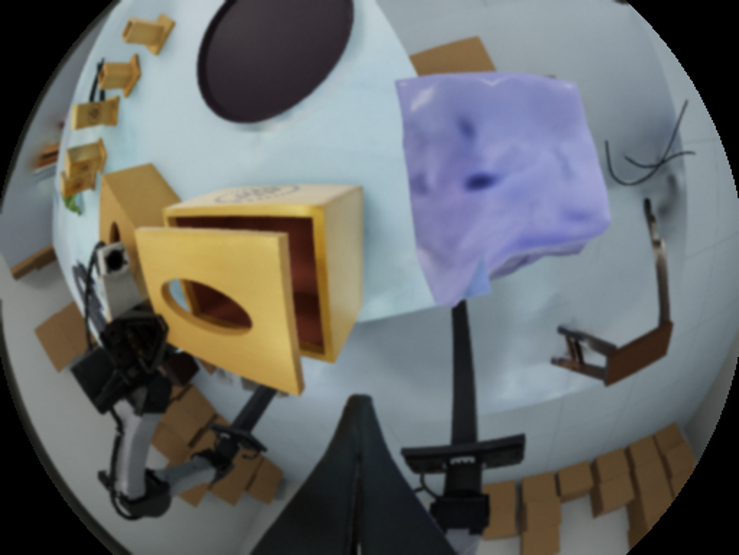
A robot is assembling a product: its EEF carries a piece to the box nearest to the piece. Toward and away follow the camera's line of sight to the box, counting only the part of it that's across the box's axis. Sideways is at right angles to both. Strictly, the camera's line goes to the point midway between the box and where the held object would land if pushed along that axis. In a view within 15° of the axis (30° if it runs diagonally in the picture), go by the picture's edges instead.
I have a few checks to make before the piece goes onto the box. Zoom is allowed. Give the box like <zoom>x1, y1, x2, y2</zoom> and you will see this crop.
<zoom>130, 90, 450, 410</zoom>
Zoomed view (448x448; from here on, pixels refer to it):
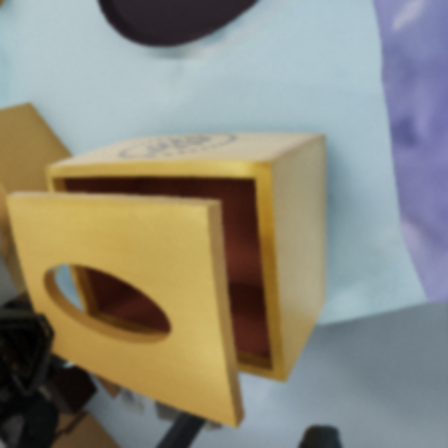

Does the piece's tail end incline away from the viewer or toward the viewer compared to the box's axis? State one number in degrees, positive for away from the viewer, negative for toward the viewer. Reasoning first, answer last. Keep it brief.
Leading end at [108, 296]
10 mm back along its center line: [94, 305]
If it were straight, that would be at [94, 306]
The difference has a component of 0.4 px toward the viewer
At about 0.96 px/mm, that's 0.4 / 0.96 = 0.4 mm
Its tail end leans asin(0.4 / 10) = 2° that way, so its leading end points away from the viewer
So: -2

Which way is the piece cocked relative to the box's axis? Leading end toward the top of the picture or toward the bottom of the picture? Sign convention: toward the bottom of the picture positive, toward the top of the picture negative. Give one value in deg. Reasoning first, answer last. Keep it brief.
Leading end at [108, 296]
10 mm back along its center line: [94, 305]
If it were straight, that would be at [94, 306]
The difference has a component of 1.2 px toward the top of the picture
At about 2.09 px/mm, that's 1.2 / 2.09 = 0.6 mm
Its tail end leans asin(0.6 / 10) = 3° that way, so its leading end points toward the bottom of the picture
So: +3

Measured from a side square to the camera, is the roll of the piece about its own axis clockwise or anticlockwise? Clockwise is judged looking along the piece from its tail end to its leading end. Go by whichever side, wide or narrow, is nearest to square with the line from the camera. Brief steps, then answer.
Across its leading end, its midline runs from [88, 192] to [132, 377]
Square to the camera, that would run from [60, 206] to [165, 380]
So it's rolled about 31° clockwise
So: Clockwise

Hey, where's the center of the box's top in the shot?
[144, 268]

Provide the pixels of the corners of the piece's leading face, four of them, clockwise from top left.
[18, 191], [222, 199], [245, 416], [58, 344]

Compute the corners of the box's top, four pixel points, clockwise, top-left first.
[43, 166], [271, 161], [286, 384], [88, 324]

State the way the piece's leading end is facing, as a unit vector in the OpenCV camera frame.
[0.24, -0.38, 0.90]

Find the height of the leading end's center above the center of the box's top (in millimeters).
30.1

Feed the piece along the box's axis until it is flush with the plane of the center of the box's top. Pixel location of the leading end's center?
[144, 268]
